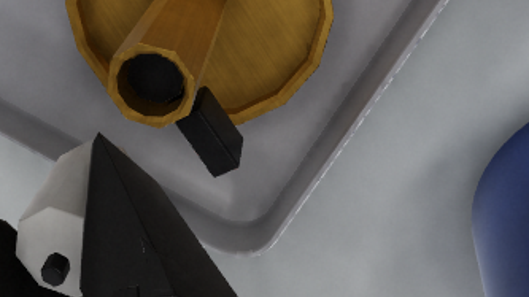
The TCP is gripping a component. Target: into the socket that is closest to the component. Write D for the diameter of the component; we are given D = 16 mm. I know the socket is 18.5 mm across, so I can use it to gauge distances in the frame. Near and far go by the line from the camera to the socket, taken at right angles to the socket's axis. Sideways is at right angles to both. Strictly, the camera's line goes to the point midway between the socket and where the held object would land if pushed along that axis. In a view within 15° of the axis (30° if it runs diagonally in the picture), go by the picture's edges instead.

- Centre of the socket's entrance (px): [149, 87]
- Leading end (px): [103, 173]
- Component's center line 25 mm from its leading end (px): [56, 267]
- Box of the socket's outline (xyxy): [114, 53, 186, 119]
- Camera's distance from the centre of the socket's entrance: 15.5 cm
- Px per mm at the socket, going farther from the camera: 3.3
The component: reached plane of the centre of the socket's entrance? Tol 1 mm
No
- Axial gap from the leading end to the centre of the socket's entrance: 45.0 mm
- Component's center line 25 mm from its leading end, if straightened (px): [53, 267]
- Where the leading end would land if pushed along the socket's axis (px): [155, 74]
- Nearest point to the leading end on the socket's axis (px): [96, 188]
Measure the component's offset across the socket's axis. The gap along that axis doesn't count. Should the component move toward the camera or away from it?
away
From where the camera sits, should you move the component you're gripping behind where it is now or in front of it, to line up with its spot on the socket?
Behind
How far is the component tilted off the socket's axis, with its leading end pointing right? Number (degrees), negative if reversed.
-1
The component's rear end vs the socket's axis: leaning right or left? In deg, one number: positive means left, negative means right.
-1
